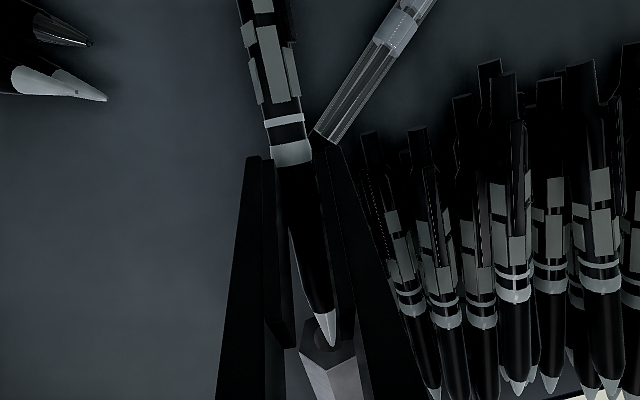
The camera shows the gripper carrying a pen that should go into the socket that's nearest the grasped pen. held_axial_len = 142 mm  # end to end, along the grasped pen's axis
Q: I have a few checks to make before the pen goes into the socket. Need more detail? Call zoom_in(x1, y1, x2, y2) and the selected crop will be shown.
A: zoom_in(260, 230, 430, 400)
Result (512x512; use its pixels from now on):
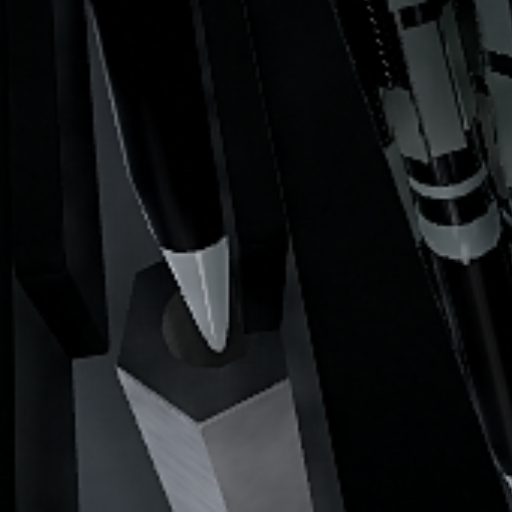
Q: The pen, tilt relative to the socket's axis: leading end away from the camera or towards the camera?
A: towards
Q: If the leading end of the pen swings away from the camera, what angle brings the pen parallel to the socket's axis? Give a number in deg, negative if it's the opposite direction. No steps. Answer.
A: 20
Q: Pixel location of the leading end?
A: x=218, y=346
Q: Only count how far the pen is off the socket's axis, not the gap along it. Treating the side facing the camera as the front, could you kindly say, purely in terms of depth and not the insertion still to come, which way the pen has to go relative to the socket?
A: Toward the back
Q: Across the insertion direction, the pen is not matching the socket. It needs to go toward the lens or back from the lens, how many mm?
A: Back from the lens, 4.6 mm.
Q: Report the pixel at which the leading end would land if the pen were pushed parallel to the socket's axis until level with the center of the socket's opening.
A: x=221, y=356
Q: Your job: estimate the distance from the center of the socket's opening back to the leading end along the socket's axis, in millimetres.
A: 1.9
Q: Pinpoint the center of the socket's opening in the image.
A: x=211, y=319
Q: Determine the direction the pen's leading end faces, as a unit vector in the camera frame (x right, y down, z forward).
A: [0.19, 0.95, 0.23]
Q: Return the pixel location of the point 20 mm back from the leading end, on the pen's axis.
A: x=184, y=187
